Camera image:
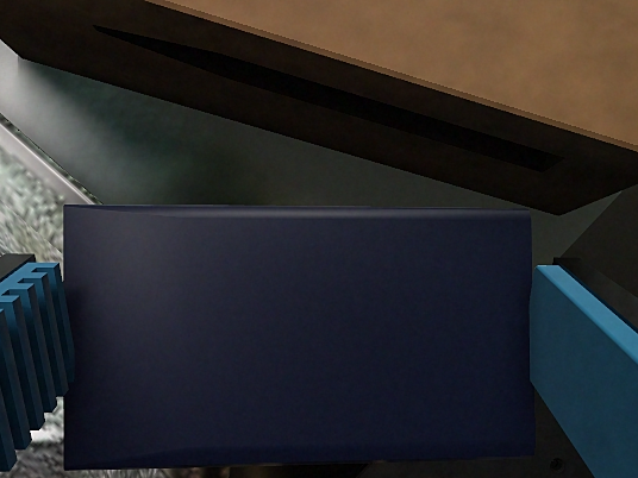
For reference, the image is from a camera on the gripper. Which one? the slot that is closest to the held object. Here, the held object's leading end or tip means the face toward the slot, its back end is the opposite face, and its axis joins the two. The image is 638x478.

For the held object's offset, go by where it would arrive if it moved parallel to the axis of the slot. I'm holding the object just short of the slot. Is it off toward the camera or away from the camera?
It's off toward the camera.
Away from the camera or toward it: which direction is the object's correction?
Away from the camera.
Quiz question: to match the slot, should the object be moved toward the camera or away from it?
Away from it
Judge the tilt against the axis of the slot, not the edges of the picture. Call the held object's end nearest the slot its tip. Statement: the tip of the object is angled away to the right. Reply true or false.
false
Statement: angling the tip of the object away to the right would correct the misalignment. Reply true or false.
true
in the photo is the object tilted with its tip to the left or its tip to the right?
left
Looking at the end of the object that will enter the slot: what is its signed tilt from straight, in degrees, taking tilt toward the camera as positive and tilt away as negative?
-4.8°
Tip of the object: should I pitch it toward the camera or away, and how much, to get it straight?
Toward, 4.8°
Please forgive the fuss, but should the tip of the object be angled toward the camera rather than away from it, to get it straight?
Yes
